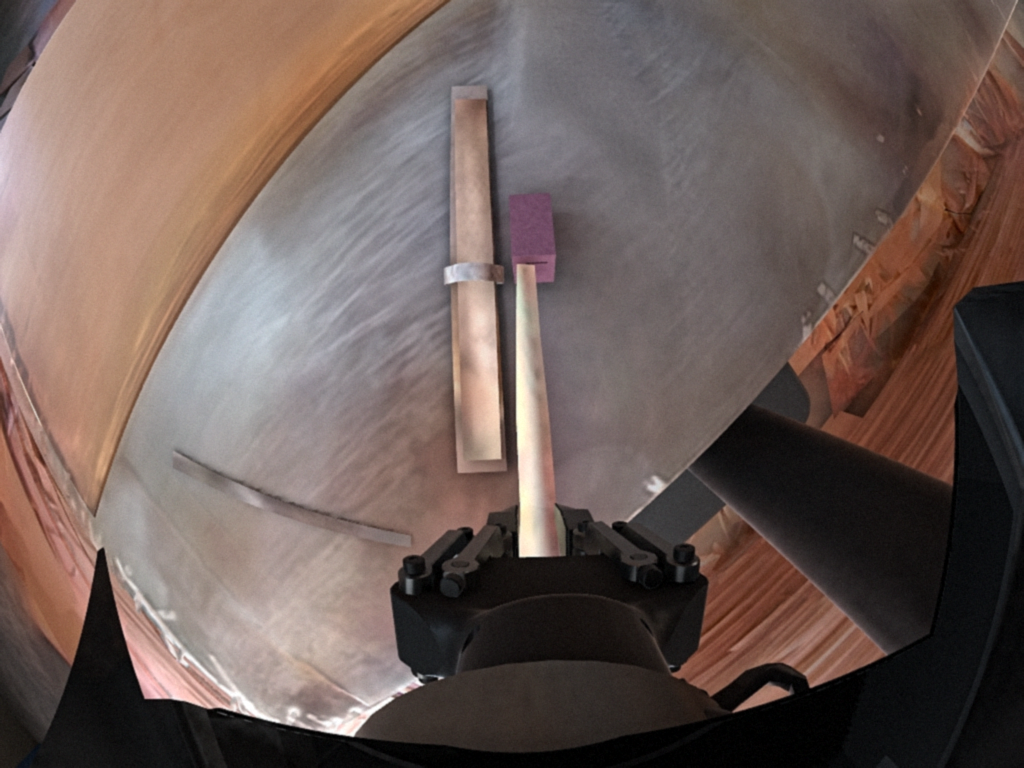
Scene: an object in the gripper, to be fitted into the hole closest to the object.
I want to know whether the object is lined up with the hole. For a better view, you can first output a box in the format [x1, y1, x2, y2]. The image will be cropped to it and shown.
[470, 240, 570, 340]
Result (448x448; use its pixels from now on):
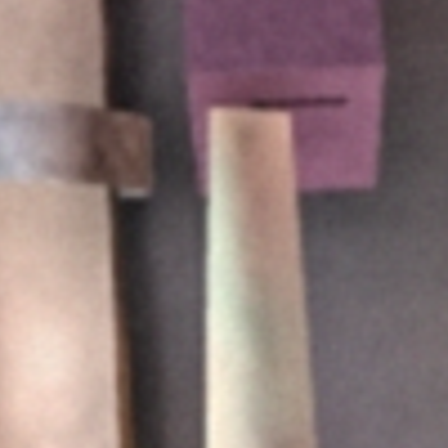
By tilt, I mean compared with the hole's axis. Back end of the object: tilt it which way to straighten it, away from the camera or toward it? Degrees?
Away from the camera, 9°
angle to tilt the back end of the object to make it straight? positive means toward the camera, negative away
-9°
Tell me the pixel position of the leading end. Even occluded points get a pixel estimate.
(249, 110)
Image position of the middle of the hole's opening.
(298, 102)
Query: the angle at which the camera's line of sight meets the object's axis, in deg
52
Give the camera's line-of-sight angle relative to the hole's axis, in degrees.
61
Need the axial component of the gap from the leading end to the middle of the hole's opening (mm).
1.1
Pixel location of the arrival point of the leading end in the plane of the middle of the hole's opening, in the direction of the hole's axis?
(249, 103)
